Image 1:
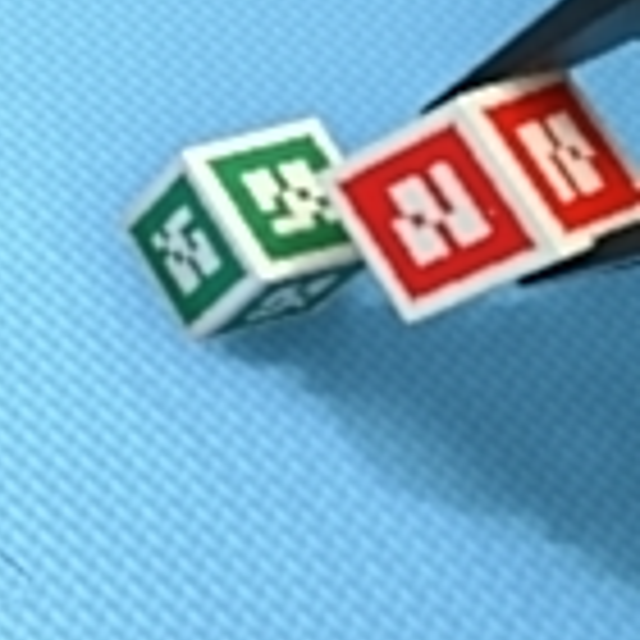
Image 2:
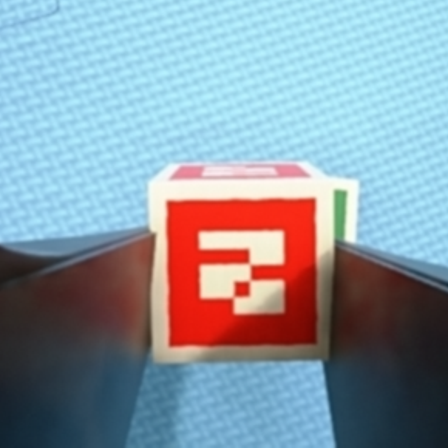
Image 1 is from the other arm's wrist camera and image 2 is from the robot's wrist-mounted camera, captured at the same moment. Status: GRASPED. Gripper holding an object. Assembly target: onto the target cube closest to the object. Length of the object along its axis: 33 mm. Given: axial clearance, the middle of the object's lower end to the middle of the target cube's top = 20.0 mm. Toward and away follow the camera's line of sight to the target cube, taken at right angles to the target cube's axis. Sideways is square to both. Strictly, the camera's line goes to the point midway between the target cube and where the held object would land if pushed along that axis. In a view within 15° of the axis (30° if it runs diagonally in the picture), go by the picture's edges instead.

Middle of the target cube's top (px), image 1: (291, 197)

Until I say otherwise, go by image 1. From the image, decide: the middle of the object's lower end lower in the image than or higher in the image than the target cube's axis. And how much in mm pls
19.7 mm lower

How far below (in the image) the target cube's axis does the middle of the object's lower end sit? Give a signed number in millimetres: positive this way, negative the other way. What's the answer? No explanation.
19.7

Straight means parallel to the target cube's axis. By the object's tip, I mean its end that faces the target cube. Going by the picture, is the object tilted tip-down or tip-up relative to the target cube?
tip-up
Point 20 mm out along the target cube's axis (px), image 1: (344, 147)
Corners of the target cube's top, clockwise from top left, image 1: (182, 150), (316, 117), (403, 244), (264, 280)
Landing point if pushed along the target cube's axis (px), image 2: (226, 232)

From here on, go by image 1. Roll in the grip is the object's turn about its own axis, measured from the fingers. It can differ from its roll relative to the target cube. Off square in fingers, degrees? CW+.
-5.2°

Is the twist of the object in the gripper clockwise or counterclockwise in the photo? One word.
counterclockwise
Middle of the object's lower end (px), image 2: (239, 231)

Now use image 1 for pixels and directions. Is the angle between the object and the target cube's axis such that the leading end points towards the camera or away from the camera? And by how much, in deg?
10.5 degrees towards

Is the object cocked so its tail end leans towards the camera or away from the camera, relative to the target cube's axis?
Away
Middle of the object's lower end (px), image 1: (410, 229)
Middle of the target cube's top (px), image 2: (299, 232)

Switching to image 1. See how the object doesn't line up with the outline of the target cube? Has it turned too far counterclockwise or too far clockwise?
counterclockwise
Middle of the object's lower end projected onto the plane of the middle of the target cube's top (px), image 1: (353, 276)
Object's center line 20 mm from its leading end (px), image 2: (240, 253)
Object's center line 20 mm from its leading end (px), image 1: (502, 186)
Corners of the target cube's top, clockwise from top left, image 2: (247, 166), (359, 180), (352, 298), (235, 288)
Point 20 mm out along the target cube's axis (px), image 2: (322, 231)

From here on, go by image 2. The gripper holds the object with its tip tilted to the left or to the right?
The tip is tilted to the right.

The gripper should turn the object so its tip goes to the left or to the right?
So the tip goes to the left.

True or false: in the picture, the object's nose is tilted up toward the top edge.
True

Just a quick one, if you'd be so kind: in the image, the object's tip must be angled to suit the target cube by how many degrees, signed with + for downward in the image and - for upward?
+13.3°
